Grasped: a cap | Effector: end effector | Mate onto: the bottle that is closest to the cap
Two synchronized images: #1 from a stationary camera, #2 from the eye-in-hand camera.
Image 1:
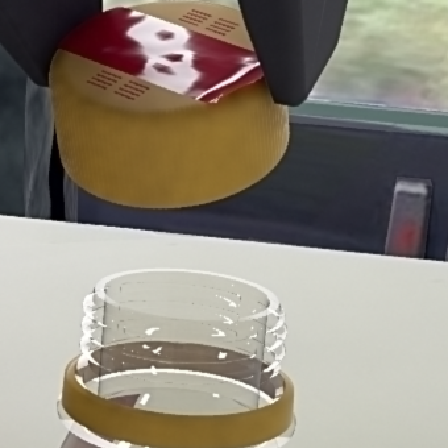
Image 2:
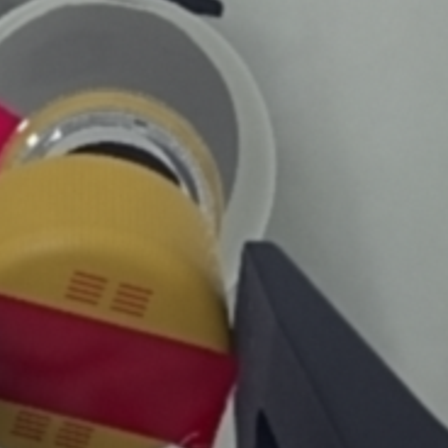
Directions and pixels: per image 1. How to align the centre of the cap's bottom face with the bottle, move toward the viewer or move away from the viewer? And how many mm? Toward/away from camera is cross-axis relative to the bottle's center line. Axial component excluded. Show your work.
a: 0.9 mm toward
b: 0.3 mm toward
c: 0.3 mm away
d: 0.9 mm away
Leading end at (174, 138), bottle at (187, 293)
Gap along the axis ≈ 20.4 mm
Pushed straight on, it lands at (163, 289)
Its miss has a component of 2.0 px away from the viewer
Scale that way ≈ 2.14 px/mm
Offset = 2.0 / 2.14 = 0.9 mm
=> a
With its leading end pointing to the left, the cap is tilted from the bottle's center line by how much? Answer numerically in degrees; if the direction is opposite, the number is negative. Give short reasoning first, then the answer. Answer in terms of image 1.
Leading end at (174, 138)
10 mm back along its center line: (166, 72)
If it were straight, that would be at (179, 61)
The difference has a component of 11.7 px to the left
At about 7.93 px/mm, that's 11.7 / 7.93 = 1.5 mm
Its tail end leans asin(1.5 / 10) = 9° that way, so its leading end points to the right
=> -9
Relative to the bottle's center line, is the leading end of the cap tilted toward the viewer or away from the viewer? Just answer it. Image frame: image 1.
away
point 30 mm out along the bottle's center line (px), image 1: (204, 67)
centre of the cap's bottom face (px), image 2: (79, 273)
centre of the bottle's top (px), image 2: (108, 230)
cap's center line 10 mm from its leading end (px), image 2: (79, 342)
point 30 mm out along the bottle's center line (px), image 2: (113, 295)
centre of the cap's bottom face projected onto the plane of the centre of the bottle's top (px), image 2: (81, 232)
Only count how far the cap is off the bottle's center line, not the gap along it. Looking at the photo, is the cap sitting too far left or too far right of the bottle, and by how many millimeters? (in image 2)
Too far left, 3.3 mm
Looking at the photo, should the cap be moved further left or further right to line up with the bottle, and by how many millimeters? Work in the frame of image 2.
Further right, 3.3 mm
